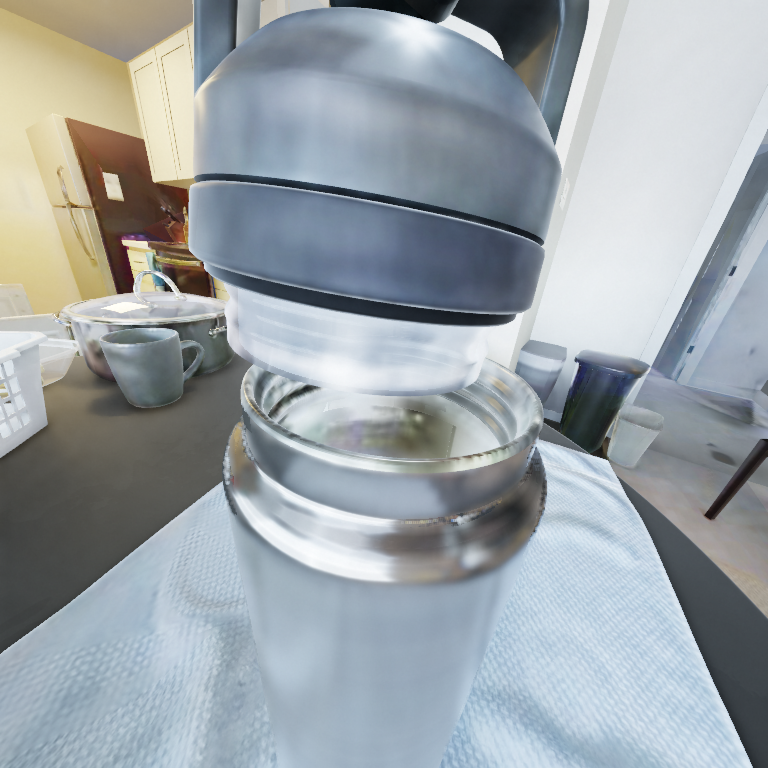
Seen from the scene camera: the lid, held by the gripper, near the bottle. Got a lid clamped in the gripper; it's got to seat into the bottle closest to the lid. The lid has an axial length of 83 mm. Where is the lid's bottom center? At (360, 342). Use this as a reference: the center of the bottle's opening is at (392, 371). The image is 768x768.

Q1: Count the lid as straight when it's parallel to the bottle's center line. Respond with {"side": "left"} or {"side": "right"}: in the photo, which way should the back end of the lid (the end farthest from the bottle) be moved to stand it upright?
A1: {"side": "left"}
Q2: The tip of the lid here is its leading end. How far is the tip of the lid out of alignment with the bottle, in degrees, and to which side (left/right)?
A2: 5 degrees, left
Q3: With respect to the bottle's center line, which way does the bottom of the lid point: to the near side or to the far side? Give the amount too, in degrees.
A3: 1° to the near side
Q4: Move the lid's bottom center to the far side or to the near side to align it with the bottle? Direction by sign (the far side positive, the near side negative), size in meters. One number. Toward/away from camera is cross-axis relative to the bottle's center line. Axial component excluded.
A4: -0.0090
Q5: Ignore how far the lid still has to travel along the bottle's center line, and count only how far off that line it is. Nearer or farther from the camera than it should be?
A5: farther
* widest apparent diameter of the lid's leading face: 252 px
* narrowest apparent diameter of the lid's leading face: 76 px
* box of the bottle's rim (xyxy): [250, 335, 534, 456]
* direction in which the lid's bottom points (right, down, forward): [-0.16, 0.90, 0.39]
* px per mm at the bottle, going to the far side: 1.4
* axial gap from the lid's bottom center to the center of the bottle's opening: 0.0047 m
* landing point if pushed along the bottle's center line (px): (359, 357)
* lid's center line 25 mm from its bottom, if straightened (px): (365, 246)
